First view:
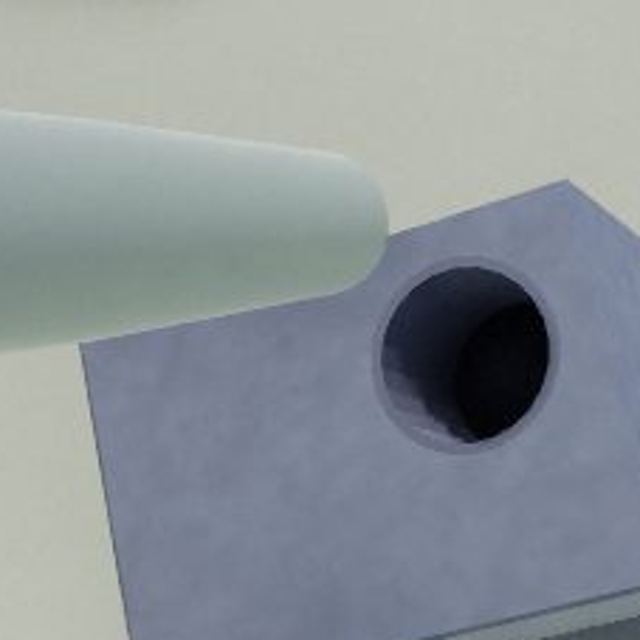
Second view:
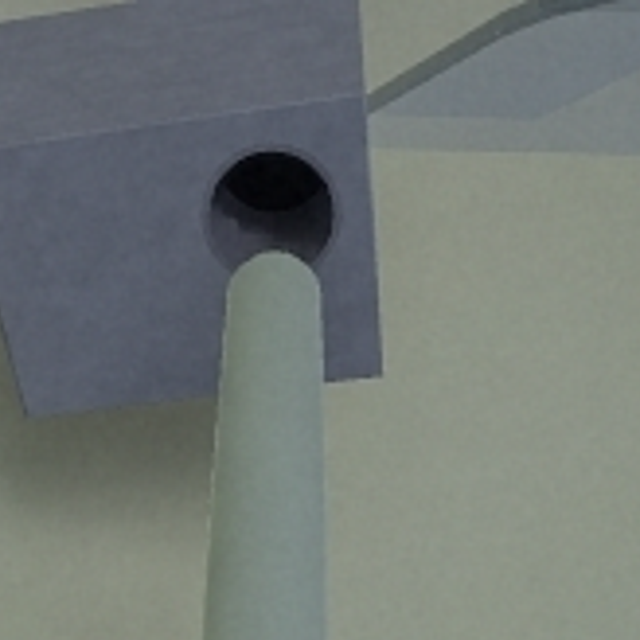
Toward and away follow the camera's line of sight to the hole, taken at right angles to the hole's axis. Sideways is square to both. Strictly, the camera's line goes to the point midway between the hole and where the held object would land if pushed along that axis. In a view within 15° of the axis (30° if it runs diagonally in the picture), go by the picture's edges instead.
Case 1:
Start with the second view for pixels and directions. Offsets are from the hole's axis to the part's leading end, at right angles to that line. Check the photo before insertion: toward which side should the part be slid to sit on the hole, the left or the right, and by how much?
The left, 0.7 mm
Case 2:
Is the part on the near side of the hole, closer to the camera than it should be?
Yes
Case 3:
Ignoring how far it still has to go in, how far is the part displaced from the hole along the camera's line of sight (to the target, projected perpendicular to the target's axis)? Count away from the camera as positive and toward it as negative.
-5.7 mm
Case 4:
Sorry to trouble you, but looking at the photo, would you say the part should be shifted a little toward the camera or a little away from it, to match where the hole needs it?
away
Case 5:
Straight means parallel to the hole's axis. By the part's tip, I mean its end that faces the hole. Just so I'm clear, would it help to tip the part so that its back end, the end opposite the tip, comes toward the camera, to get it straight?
Yes
